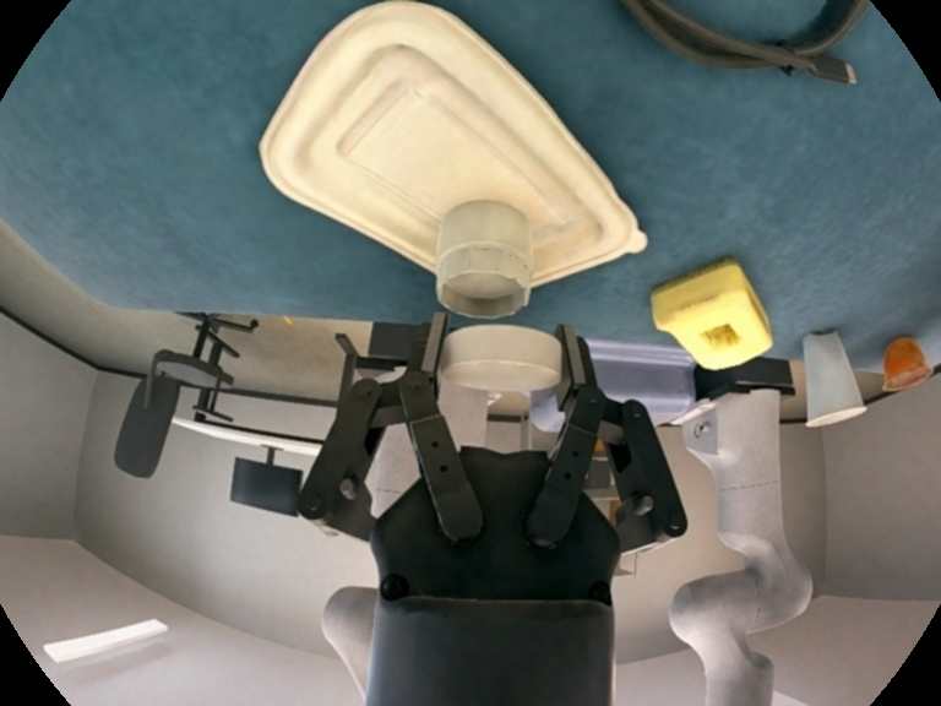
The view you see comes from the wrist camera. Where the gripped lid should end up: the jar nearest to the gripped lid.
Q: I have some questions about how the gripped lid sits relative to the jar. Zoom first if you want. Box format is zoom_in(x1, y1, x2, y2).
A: zoom_in(420, 200, 660, 440)
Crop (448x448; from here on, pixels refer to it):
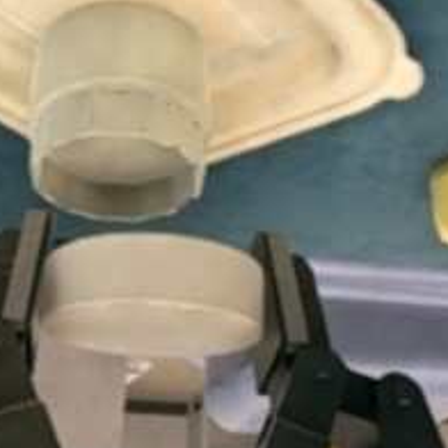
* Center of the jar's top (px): (116, 181)
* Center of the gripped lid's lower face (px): (154, 271)
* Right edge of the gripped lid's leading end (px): (261, 278)
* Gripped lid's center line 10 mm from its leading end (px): (152, 311)
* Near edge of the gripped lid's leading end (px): (159, 231)
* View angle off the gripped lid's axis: 71.4 deg
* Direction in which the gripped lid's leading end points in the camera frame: [0.07, -0.95, 0.30]
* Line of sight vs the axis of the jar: 59.4 deg
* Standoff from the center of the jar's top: 0.028 m
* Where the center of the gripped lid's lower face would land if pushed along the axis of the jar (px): (156, 175)
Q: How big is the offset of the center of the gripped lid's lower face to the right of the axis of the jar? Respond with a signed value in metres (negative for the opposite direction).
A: +0.011
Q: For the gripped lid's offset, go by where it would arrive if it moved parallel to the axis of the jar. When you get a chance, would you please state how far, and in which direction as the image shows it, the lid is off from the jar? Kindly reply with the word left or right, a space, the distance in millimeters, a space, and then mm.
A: right 11 mm
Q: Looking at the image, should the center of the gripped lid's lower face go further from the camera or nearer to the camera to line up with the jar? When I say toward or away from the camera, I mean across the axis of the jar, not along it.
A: Further
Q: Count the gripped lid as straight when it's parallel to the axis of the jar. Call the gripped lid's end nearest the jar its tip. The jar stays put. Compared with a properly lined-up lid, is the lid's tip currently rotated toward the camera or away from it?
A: The tip is rotated 4.5° toward the camera.
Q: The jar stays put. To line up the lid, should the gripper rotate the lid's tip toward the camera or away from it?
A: Rotate the tip 4.5° away from the camera.
